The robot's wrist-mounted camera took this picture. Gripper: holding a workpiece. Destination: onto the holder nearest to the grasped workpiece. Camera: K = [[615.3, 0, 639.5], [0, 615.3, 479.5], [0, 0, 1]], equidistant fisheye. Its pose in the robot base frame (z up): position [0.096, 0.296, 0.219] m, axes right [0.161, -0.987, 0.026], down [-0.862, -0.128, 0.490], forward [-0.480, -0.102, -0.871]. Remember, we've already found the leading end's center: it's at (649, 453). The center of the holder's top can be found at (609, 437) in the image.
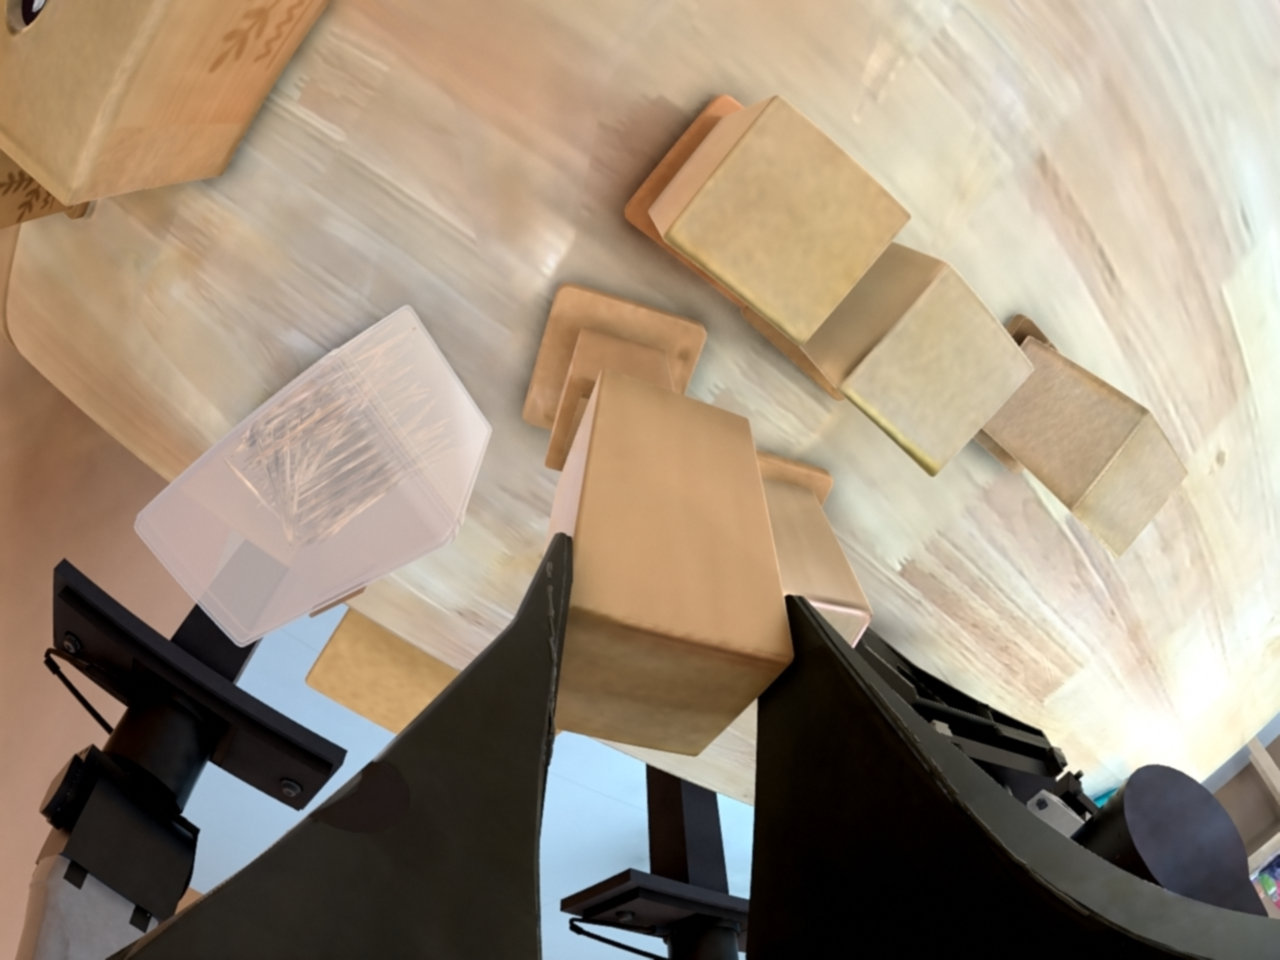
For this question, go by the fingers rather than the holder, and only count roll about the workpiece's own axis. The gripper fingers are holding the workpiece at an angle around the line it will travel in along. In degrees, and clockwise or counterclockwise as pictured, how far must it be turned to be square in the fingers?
2 degrees, counterclockwise

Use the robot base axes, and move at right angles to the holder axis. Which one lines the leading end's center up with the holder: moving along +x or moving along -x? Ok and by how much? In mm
+x, 0.5 mm

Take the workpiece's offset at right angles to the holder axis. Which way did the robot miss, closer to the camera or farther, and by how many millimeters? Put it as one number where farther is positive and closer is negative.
+2.5 mm

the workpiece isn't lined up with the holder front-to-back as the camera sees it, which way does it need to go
forward, toward the camera

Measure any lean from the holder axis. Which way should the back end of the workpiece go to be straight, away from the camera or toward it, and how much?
Toward the camera, 9 degrees.

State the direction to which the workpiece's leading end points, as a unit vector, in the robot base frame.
[0.16, -0.03, -0.99]

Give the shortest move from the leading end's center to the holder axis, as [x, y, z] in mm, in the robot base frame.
[0.5, 11.5, 0.0]

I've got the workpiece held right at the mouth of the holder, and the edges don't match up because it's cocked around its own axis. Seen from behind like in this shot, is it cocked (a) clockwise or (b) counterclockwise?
a

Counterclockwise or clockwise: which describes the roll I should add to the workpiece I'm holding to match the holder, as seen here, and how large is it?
Counterclockwise, 3°.

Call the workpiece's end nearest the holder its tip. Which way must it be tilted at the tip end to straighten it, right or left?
left

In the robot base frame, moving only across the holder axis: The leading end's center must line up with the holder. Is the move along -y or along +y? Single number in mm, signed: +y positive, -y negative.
11.5
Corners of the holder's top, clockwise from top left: (570, 372), (679, 404), (644, 495), (542, 468)
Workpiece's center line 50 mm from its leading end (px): (646, 588)
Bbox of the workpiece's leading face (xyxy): [556, 366, 751, 526]
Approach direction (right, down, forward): [-0.03, -0.49, 0.87]
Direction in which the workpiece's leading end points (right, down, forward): [0.03, -0.62, 0.79]
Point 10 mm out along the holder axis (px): (608, 452)
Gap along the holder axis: 6.3 mm
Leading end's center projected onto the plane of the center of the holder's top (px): (648, 443)
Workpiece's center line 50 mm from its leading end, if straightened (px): (658, 562)
